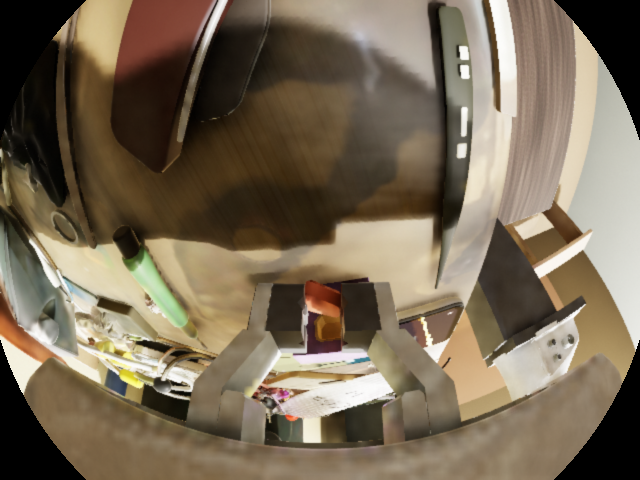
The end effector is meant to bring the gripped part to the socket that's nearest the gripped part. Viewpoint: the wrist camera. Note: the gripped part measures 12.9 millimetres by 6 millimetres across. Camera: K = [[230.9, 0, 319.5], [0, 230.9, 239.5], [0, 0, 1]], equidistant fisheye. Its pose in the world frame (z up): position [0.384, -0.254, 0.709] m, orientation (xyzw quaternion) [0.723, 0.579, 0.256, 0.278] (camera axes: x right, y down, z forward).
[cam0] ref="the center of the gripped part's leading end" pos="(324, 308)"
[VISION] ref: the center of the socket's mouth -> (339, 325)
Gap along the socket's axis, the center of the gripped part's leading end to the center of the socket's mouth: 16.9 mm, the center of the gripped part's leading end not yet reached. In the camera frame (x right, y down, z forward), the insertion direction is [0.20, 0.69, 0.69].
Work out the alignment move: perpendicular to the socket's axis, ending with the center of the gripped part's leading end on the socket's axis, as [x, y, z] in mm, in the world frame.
[0.0, 3.0, -0.3]
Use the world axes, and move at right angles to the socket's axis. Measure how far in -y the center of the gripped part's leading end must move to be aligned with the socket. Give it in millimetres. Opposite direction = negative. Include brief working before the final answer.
Move right ≈ 3.0 mm, along [0.00, 0.97, -0.23]
Move away from the camera ≈ -0.4 mm, along [0.00, -0.23, -0.97]
y: 3.0 × 0.97 + -0.4 × -0.23 = 3.0 mm
Final answer: -3.0
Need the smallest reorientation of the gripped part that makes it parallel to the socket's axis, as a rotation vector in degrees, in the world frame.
[0, -4, 6]
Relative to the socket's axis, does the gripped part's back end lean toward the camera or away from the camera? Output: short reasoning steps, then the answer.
If it were straight, the gripped part would be seen about 30° from end-on
It's seen about 25° from end-on
Its back end leans 30 - 25 = 5° toward the camera, so its leading end points away from the camera
Final answer: Toward
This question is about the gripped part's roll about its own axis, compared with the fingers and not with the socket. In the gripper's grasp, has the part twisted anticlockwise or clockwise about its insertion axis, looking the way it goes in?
Clockwise
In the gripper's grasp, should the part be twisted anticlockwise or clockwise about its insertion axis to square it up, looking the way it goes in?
Anticlockwise
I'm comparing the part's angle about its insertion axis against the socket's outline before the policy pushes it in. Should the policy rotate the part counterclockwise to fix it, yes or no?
Yes.
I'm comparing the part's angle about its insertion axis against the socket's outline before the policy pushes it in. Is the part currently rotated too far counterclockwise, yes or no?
No.
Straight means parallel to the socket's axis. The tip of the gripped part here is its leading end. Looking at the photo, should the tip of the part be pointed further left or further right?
It should be pointed further right.
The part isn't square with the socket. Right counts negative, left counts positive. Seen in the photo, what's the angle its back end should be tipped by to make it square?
5°
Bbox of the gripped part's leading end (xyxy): [306, 298, 342, 318]
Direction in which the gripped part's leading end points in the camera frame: [0.09, 0.66, 0.74]
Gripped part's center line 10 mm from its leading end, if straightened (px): (318, 293)
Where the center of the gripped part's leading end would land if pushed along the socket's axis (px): (332, 326)
